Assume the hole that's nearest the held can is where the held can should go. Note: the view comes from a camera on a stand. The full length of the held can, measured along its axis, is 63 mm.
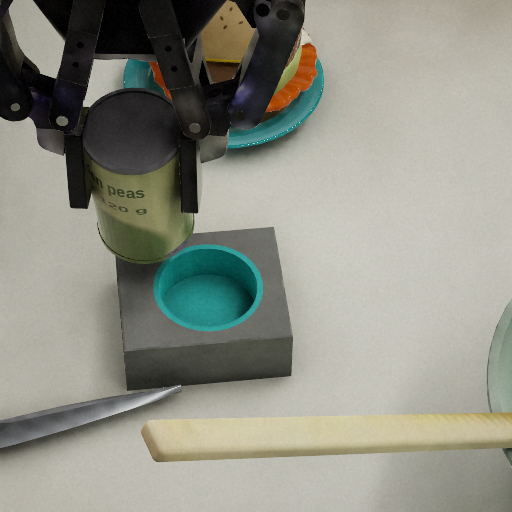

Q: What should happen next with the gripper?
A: Tilt the held can's back end 2° to the right and 6° away from the viewer, pivoting on its leading end. Shift the held can 26 mm to the right and 21 mm toward the viewer. Then push it straight in.
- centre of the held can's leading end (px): (146, 222)
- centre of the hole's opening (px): (207, 286)
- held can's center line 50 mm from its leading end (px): (137, 149)
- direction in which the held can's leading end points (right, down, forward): [0.02, 0.58, 0.81]
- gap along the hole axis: 20 mm
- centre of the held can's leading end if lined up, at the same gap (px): (207, 256)
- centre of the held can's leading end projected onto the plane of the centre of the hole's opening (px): (147, 253)
